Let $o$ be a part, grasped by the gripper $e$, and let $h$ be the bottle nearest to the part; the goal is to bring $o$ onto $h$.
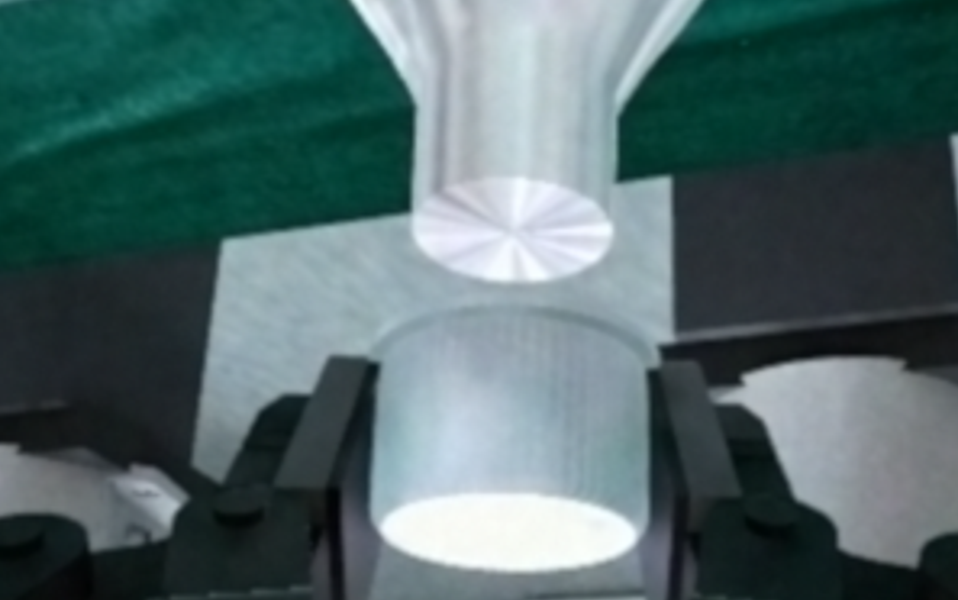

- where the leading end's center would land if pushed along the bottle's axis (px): [520, 213]
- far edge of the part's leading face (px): [511, 414]

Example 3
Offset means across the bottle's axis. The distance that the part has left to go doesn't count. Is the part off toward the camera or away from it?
toward

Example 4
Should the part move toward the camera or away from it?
away
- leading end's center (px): [514, 359]
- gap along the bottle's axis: 20.2 mm

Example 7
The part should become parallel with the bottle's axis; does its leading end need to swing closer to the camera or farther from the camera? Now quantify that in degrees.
closer, 1°
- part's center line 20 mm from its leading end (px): [509, 518]
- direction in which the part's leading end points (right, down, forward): [0.02, -0.92, 0.38]
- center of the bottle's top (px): [512, 234]
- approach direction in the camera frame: [0.03, -0.93, 0.37]
